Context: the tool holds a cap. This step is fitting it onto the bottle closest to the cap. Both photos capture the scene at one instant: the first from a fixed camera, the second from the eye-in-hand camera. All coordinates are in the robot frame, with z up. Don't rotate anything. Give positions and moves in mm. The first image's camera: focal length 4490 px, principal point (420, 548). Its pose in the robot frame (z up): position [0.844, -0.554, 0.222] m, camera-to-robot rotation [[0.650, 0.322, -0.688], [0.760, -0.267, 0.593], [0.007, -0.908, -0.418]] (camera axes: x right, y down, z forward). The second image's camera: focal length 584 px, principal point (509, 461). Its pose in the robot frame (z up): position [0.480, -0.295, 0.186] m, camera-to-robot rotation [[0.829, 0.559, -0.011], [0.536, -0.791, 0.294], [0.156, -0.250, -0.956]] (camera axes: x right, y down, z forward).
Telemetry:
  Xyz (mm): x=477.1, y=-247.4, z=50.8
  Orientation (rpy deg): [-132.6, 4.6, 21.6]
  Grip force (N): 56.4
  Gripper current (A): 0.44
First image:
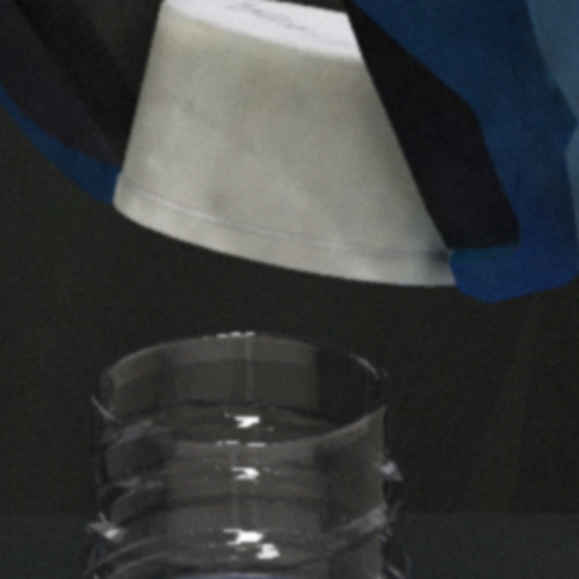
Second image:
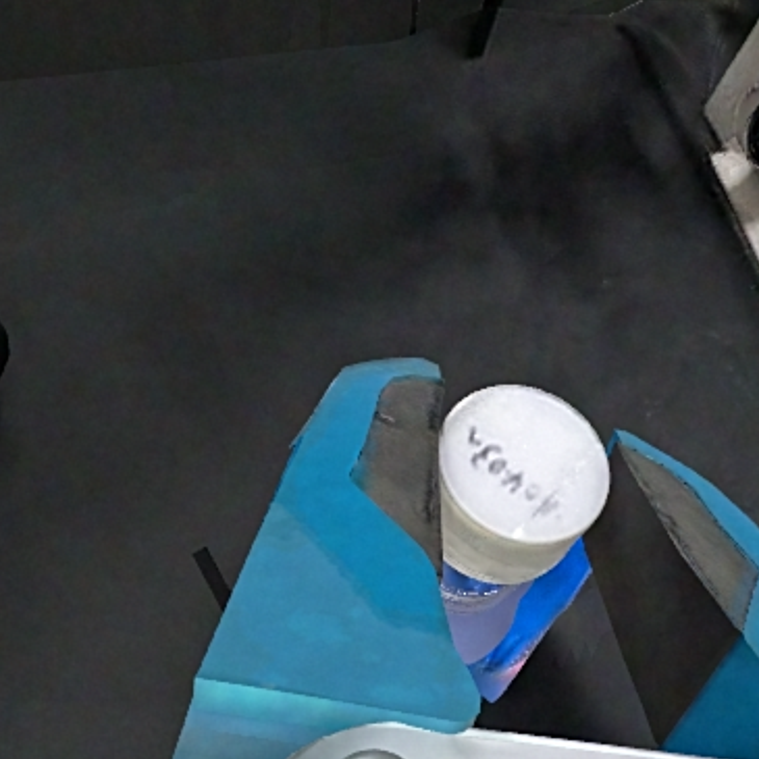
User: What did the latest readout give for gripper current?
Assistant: 0.44 A
